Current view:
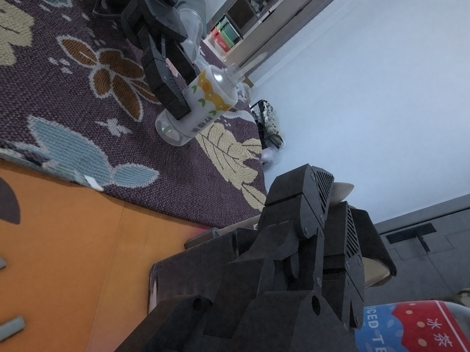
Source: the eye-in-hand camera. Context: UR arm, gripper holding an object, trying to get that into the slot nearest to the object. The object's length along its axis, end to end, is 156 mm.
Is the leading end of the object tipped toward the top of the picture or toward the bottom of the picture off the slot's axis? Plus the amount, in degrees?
up, 3 degrees
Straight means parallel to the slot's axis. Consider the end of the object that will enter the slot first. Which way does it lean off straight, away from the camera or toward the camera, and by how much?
Away from the camera, 4°
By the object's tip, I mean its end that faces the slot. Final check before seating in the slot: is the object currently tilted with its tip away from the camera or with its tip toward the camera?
It is tilted with its tip 4° away from the camera.
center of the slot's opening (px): [217, 234]
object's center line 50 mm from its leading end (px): [250, 222]
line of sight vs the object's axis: 46 degrees
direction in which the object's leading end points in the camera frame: [-0.73, 0.40, 0.55]
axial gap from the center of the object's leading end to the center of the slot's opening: 4.4 mm
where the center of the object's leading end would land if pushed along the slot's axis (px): [216, 234]
